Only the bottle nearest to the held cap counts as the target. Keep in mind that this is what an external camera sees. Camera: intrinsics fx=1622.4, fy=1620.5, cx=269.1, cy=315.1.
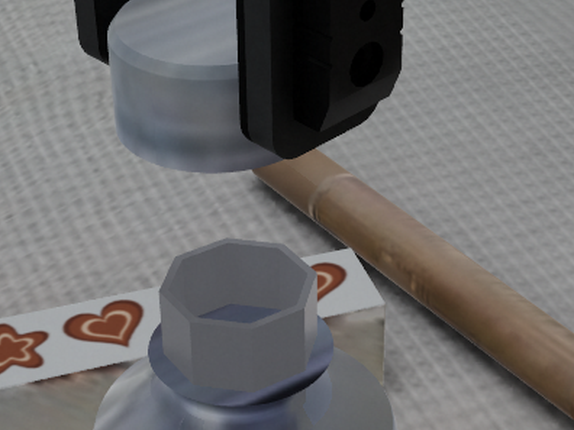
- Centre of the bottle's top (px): (238, 281)
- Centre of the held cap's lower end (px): (218, 119)
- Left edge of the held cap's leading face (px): (115, 123)
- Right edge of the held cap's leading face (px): (322, 115)
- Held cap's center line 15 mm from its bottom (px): (215, 29)
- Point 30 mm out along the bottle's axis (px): (231, 122)
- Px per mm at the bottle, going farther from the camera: 3.6
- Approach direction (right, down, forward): [0.02, 0.80, 0.61]
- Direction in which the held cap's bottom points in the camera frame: [0.02, 0.81, 0.59]
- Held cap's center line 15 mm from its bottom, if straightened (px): (214, 29)
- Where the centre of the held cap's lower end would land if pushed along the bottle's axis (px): (226, 286)
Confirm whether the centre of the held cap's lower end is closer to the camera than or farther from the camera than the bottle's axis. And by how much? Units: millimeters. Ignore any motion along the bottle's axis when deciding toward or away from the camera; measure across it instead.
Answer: Closer, 1 mm
